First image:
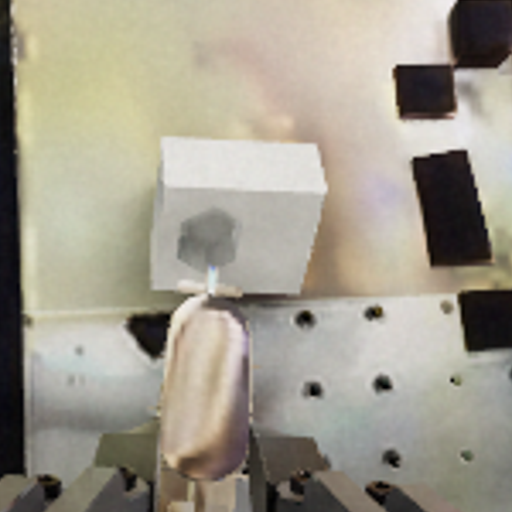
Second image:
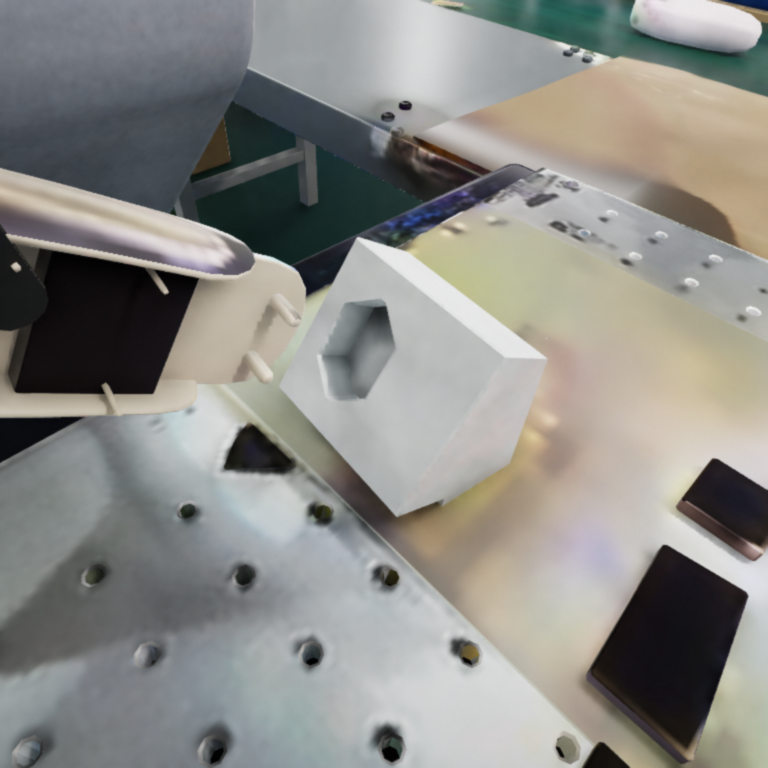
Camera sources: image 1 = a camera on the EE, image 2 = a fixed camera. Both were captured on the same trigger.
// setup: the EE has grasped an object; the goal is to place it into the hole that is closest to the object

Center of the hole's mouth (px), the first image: x=209, y=241
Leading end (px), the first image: x=208, y=282
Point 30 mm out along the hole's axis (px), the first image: x=216, y=315
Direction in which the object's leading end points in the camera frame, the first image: [0.04, -0.68, 0.73]
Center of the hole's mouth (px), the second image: x=354, y=351
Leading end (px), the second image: x=294, y=329
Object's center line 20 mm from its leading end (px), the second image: x=208, y=319
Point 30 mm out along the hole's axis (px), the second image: x=257, y=348
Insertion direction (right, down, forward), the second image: [0.59, -0.02, 0.81]
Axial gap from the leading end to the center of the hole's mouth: 20 mm
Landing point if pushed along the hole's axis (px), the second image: x=355, y=334
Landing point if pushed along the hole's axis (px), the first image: x=204, y=232
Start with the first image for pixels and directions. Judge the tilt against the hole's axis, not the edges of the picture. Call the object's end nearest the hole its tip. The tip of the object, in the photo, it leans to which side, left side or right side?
right
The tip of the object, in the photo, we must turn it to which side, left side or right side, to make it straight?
left
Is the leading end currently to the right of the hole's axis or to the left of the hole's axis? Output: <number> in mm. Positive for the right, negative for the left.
-1
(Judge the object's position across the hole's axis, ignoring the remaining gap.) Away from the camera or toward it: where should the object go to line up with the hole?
Away from it
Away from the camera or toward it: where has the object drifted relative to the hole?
Toward it
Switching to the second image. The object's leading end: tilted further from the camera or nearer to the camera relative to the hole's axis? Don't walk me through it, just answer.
Nearer
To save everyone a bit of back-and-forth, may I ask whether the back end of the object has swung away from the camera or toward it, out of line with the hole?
Away
